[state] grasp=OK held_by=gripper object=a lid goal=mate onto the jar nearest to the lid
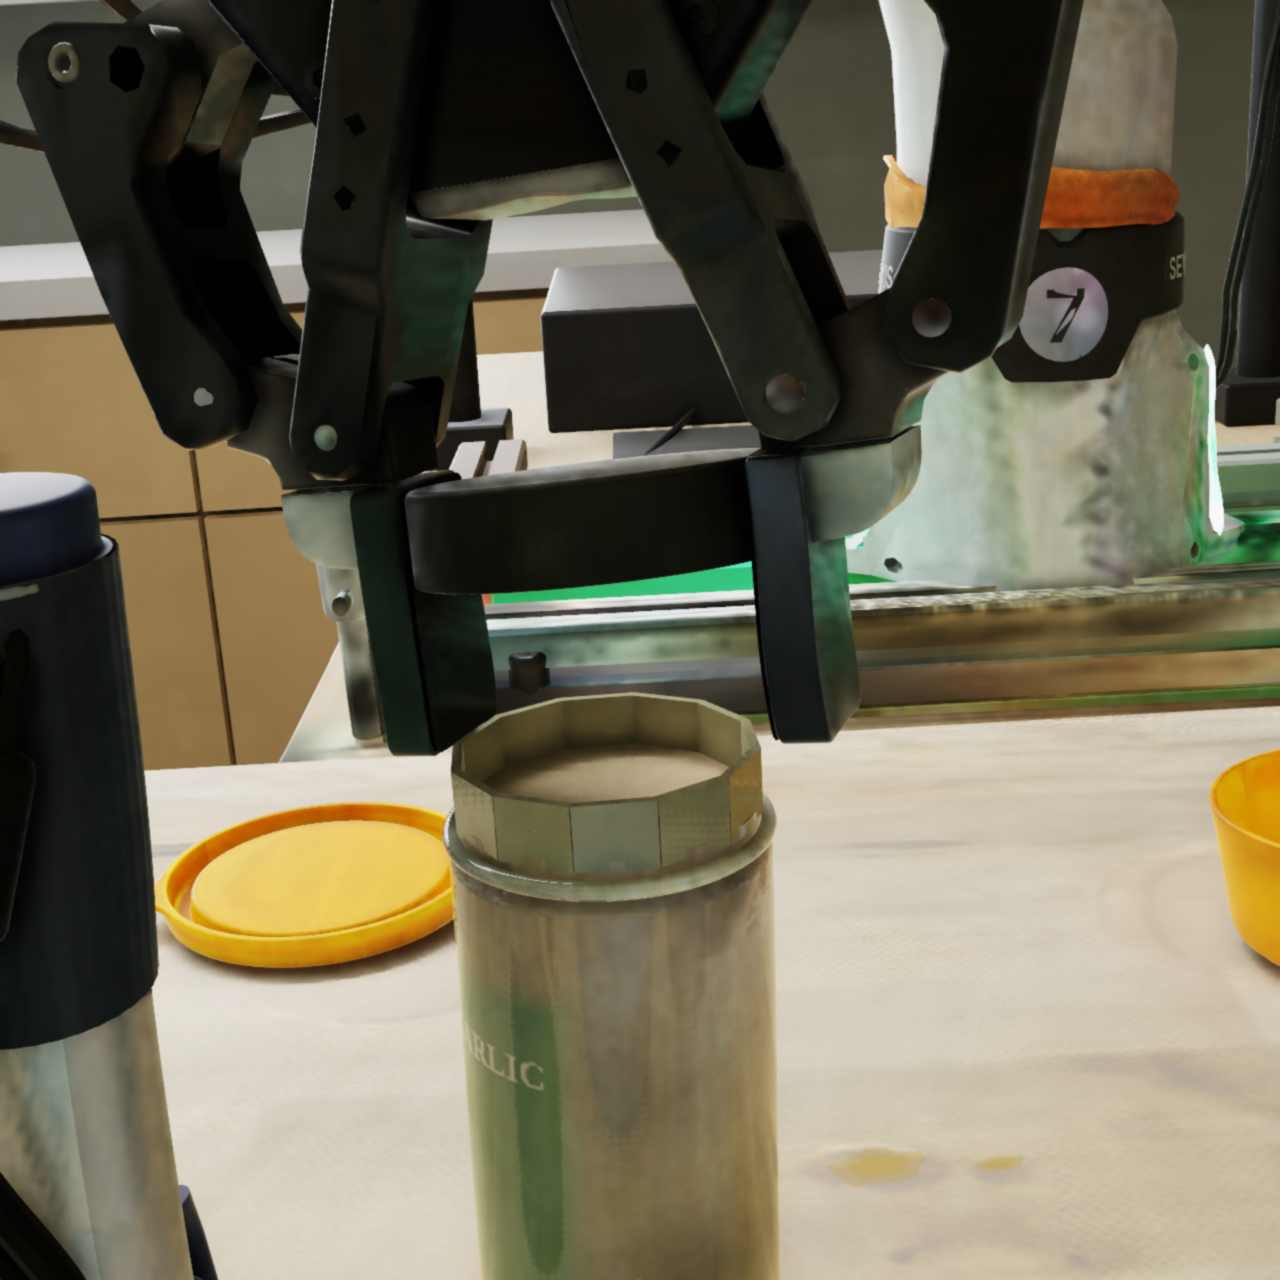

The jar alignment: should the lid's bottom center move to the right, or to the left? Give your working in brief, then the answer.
Bottom at (603, 567), jar at (604, 744)
Gap along the axis ≈ 27.2 mm
Pushed straight on, it lands at (614, 756)
Its miss has a component of 9.7 px to the right
Scale that way ≈ 7.14 px/mm
Offset = 9.7 / 7.14 = 1.4 mm
Final answer: left
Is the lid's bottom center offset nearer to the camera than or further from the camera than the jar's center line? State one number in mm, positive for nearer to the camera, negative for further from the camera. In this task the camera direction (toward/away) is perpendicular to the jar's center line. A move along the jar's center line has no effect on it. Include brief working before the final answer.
Bottom at (603, 567), jar at (604, 744)
Gap along the axis ≈ 27.2 mm
Pushed straight on, it lands at (614, 756)
Its miss has a component of 12.7 px nearer to the camera
Scale that way ≈ 2.58 px/mm
Offset = 12.7 / 2.58 = 4.9 mm
Final answer: 4.9
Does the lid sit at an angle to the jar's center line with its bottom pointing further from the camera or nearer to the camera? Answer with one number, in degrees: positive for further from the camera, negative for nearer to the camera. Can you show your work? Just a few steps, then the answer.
Bottom at (603, 567)
10 mm back along its center line: (593, 493)
If it were straight, that would be at (598, 494)
The difference has a component of 2.8 px further from the camera
At about 1.66 px/mm, that's 2.8 / 1.66 = 1.7 mm
Its upper end leans asin(1.7 / 10) = 10° that way, so its bottom points nearer to the camera
Final answer: -10
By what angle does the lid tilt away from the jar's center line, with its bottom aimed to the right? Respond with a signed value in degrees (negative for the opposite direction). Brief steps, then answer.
Bottom at (603, 567)
10 mm back along its center line: (593, 493)
If it were straight, that would be at (598, 494)
The difference has a component of 4.9 px to the left
At about 7.53 px/mm, that's 4.9 / 7.53 = 0.7 mm
Its upper end leans asin(0.7 / 10) = 4° that way, so its bottom points to the right
Final answer: 4
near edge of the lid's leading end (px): (602, 587)
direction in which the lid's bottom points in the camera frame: [0.12, 0.98, 0.14]
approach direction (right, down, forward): [0.05, 0.95, 0.30]
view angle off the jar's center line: 69°
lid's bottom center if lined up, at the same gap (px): (592, 558)
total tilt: 10°
